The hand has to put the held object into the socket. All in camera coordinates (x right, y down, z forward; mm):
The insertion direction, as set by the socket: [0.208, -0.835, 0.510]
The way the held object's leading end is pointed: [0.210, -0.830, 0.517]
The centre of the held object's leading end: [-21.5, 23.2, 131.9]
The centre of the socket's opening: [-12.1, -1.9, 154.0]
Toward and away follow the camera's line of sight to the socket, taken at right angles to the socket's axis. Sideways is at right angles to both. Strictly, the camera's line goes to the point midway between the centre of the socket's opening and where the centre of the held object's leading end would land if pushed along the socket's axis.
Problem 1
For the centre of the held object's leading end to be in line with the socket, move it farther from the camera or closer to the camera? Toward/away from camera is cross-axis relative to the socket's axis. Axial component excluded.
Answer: Farther
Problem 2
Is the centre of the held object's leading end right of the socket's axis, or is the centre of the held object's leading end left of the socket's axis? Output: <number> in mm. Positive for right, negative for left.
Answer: -4
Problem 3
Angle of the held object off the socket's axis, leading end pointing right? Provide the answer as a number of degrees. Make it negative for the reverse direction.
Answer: 0
